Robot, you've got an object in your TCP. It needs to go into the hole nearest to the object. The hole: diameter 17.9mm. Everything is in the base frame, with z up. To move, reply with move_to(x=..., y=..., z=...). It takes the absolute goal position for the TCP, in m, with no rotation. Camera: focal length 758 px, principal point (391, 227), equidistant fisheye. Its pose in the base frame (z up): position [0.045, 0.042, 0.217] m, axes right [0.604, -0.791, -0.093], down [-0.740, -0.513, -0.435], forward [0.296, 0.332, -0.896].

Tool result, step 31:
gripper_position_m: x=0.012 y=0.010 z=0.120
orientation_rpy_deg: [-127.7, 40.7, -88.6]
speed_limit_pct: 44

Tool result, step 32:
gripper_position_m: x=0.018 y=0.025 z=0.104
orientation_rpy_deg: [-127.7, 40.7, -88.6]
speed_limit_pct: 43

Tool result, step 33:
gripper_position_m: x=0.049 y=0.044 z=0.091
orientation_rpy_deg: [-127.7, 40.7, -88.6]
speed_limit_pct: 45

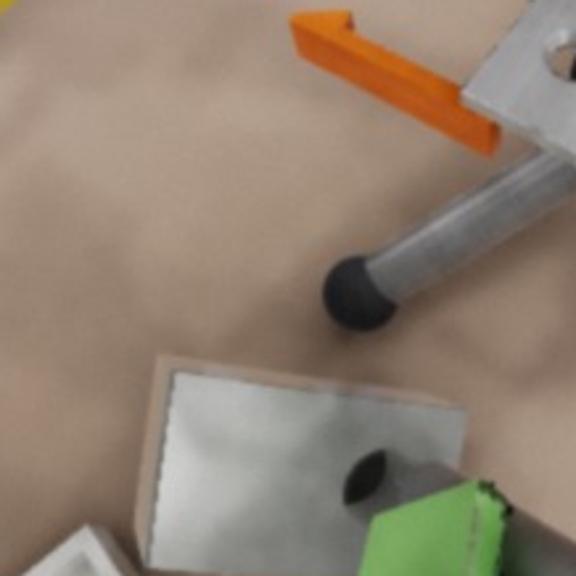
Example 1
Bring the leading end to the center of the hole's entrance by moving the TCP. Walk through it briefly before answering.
Now at x=0.049 y=0.044 z=0.091
Move by x=-0.005 y=0.002 z=-0.005
x: 0.049 - 0.005 = 0.044
y: 0.044 + 0.002 = 0.046
z: 0.091 - 0.005 = 0.086
Answer: move_to(x=0.044, y=0.046, z=0.086)
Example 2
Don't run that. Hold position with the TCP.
move_to(x=0.049, y=0.044, z=0.091)
